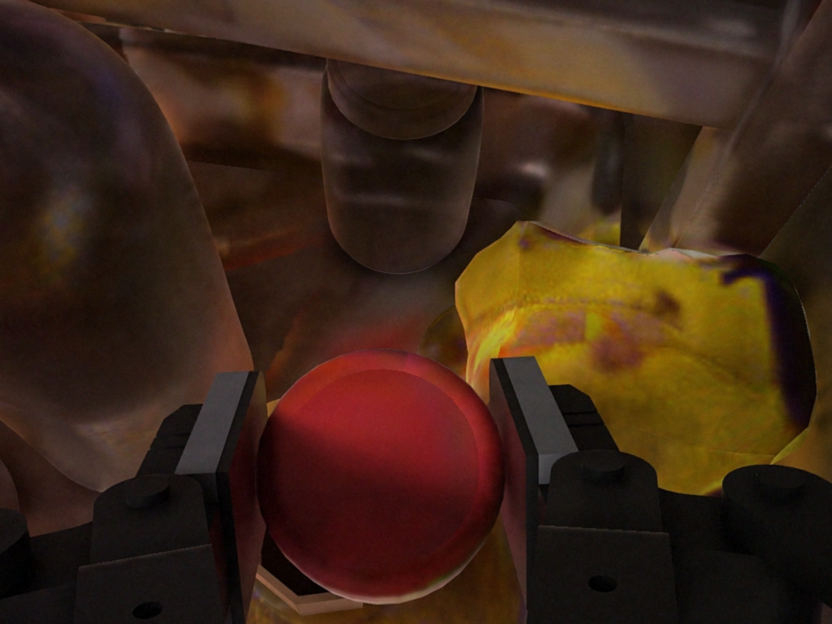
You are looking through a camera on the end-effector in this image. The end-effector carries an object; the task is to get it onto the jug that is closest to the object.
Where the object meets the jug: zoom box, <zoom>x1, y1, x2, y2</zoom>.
<zoom>90, 144, 570, 624</zoom>
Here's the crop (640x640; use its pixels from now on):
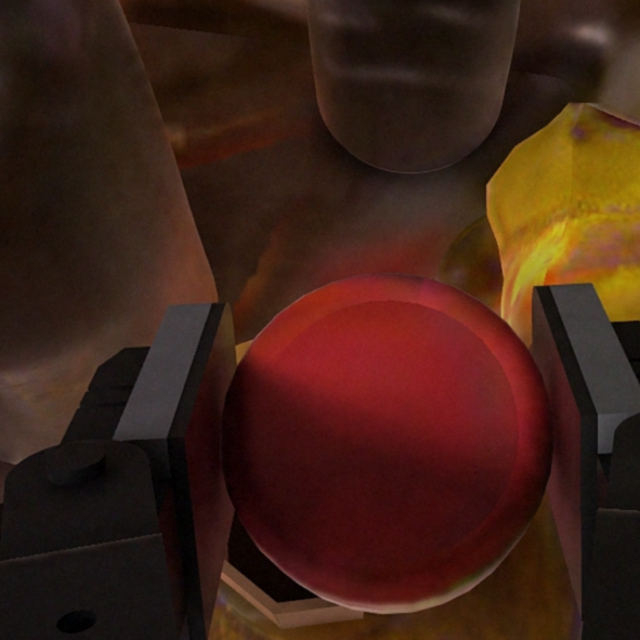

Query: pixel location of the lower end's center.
(390, 460)

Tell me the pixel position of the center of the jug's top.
(308, 502)

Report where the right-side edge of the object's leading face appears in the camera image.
(538, 461)

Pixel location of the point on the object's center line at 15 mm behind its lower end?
(389, 439)

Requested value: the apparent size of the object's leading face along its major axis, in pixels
299

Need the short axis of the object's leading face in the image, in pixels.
294

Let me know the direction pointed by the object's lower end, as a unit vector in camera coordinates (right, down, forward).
[-0.02, 0.32, 0.95]

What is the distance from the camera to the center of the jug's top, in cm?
18.5 cm

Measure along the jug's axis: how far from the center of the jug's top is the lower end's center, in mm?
Can't tell exactly when looking along the axis: roughly 16 to 36 mm. A side view would settle it.

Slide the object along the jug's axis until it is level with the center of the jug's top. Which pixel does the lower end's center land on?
(389, 498)

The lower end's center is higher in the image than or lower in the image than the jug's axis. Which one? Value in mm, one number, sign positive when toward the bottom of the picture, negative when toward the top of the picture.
-1

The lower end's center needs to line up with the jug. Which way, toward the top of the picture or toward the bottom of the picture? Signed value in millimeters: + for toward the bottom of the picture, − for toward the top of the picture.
1

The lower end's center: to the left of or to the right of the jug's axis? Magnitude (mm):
11 mm right

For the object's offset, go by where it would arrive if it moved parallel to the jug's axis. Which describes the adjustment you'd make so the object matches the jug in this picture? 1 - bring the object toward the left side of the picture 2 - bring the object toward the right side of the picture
1

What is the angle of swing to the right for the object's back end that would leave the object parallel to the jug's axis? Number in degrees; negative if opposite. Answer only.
0.6

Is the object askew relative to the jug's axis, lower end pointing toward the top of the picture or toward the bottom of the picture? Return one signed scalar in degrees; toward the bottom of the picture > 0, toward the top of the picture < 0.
-4.8
